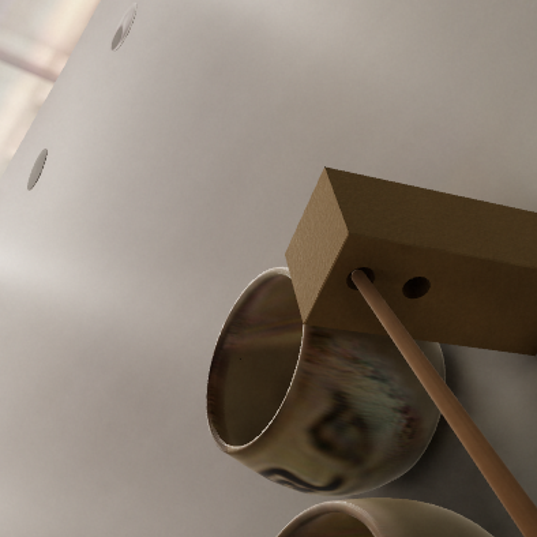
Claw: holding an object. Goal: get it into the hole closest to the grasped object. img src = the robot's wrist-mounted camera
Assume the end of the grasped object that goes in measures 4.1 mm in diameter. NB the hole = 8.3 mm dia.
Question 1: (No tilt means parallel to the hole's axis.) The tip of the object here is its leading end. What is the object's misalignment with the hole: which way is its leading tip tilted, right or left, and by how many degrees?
Left, 10 degrees
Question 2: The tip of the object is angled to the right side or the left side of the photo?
It is angled to the left side.
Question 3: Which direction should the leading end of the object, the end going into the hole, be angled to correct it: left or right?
right
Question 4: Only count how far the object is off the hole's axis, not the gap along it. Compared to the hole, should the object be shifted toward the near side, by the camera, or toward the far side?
Toward the far side, 3.2 mm.
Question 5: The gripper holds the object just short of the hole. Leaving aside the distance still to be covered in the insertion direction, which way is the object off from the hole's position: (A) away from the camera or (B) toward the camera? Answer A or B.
B
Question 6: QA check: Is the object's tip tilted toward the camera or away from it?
The tip is tilted 4° away from the camera.
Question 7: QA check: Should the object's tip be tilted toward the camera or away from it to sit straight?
The tip should be tilted 4° toward the camera.
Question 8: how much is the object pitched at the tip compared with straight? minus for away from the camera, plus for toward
-4°
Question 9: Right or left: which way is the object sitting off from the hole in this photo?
left
